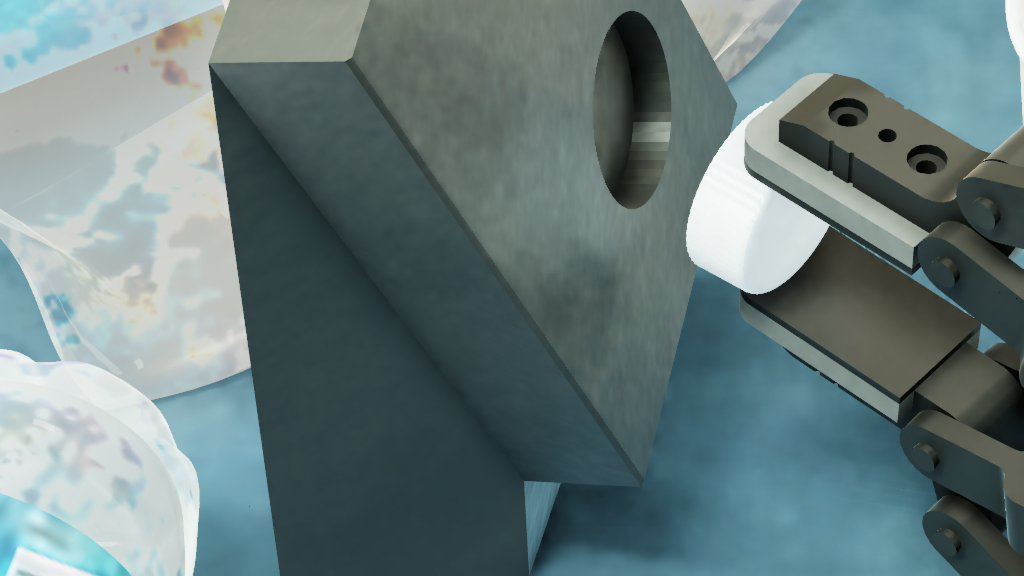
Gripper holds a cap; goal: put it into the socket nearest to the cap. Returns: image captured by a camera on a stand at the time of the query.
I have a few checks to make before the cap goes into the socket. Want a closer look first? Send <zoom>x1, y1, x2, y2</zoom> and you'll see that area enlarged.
<zoom>430, 0, 980, 550</zoom>
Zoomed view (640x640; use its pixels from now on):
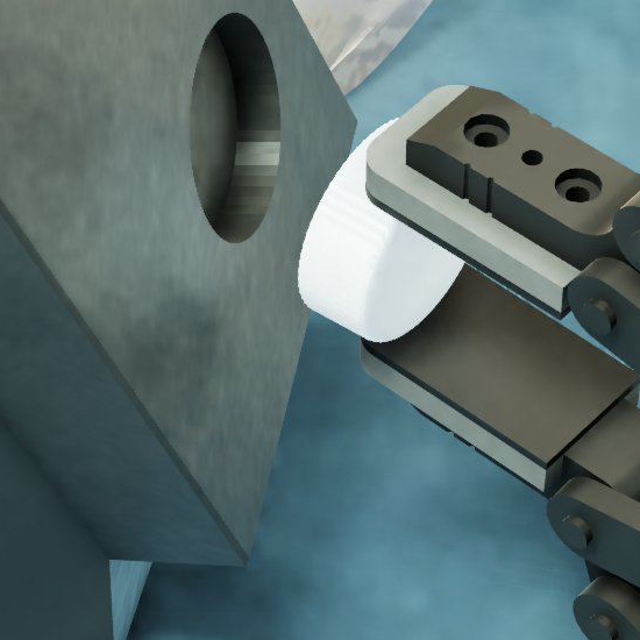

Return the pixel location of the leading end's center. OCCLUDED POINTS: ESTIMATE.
x=362, y=213

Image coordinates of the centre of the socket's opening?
x=236, y=128

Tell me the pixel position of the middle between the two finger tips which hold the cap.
x=435, y=243

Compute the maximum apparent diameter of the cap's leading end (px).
216 px

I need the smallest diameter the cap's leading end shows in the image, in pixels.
86 px

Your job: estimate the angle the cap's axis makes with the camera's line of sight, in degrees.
67 degrees

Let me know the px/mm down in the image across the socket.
6.8

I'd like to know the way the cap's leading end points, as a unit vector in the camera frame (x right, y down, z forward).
[-0.77, -0.46, 0.44]

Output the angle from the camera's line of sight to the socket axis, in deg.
67 degrees

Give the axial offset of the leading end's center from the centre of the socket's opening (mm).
18.3 mm

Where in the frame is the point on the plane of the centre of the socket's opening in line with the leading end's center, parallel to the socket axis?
x=247, y=212

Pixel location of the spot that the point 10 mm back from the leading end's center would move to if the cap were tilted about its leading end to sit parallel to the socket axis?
x=427, y=214

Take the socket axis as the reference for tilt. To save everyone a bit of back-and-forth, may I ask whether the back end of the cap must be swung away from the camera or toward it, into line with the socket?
Away

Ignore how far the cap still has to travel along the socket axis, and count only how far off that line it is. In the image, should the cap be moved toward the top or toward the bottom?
Top

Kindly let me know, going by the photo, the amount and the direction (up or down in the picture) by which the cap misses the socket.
Down, 12.5 mm

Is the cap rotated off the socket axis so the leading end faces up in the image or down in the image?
Up

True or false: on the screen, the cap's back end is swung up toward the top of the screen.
False

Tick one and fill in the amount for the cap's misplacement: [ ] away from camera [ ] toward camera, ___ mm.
Away from camera, 4.3 mm

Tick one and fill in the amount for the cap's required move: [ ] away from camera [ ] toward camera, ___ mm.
Toward camera, 4.3 mm
